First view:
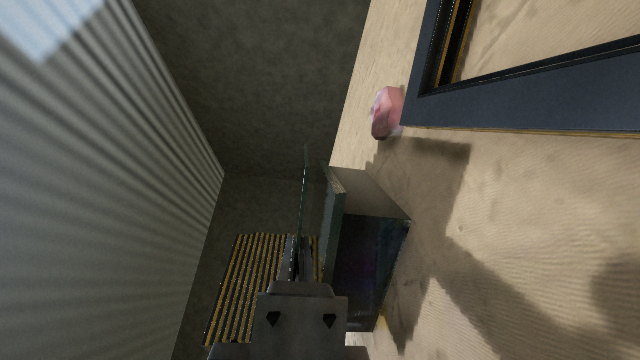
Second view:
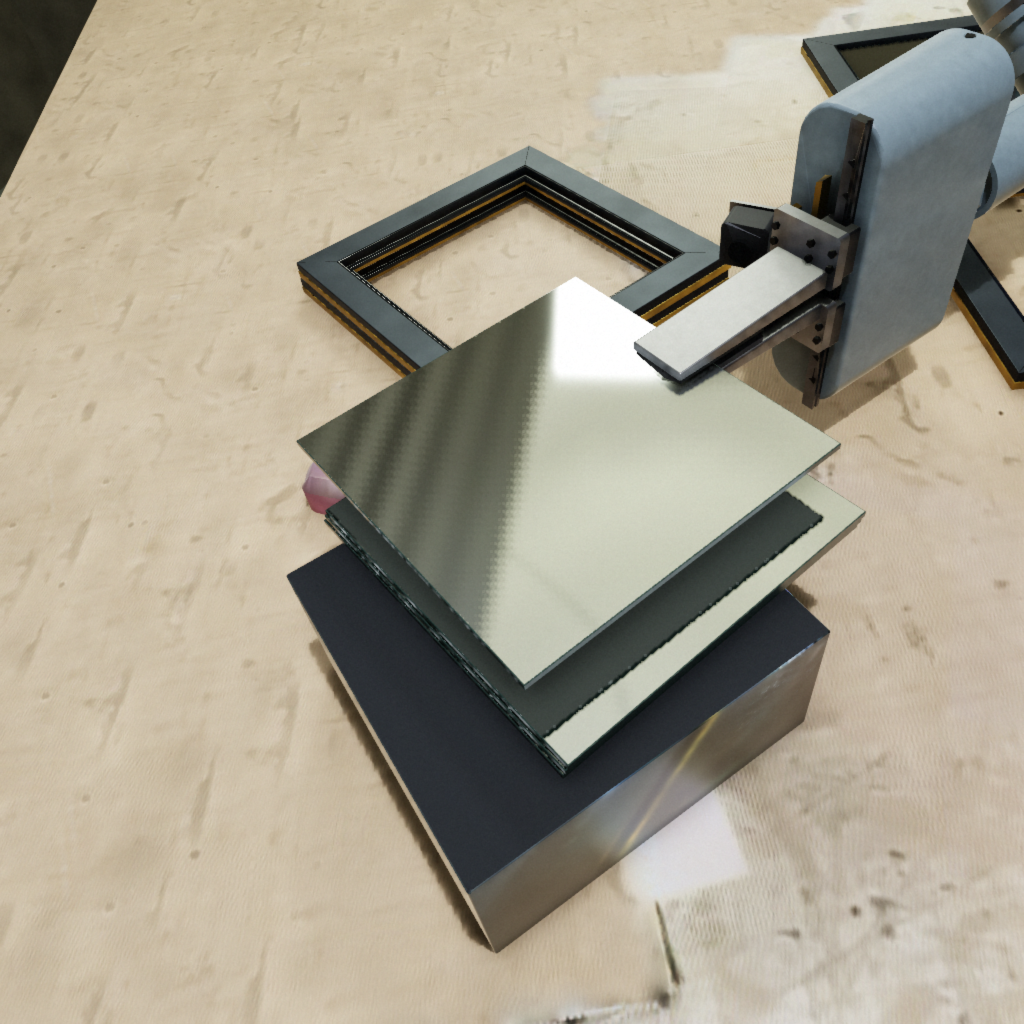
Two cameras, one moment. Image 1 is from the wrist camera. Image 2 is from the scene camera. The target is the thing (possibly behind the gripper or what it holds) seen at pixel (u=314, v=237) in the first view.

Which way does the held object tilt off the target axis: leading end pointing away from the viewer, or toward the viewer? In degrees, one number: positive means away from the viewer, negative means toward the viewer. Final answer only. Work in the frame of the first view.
-0.4
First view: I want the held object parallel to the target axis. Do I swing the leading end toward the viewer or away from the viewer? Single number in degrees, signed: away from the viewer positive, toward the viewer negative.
0.4
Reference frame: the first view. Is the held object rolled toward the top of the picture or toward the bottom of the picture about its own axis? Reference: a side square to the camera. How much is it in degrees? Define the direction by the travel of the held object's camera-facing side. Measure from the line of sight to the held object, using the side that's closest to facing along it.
down, 26.5°
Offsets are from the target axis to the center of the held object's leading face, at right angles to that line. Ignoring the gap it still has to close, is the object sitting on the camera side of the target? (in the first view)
Yes
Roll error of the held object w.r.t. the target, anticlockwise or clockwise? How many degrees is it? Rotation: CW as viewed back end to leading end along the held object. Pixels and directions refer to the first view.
clockwise, 1.4°
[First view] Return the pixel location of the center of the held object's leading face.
x=299, y=221
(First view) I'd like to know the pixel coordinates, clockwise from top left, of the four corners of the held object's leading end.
x=306, y=143, x=309, y=166, x=286, y=348, x=294, y=243
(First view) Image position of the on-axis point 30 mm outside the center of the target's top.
x=289, y=235
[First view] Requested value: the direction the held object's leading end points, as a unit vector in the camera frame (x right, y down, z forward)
[0.99, 0.11, 0.11]
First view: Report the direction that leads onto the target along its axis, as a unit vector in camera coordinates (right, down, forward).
[0.99, 0.11, 0.11]
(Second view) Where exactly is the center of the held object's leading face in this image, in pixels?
x=555, y=446
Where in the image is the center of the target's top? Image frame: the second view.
x=583, y=510
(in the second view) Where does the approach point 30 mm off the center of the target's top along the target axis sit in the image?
x=579, y=461
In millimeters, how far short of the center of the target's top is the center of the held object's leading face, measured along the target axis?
20.5 mm
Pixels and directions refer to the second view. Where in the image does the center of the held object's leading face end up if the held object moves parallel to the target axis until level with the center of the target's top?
x=558, y=479
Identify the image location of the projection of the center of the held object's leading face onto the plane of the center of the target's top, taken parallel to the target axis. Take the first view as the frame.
x=317, y=222
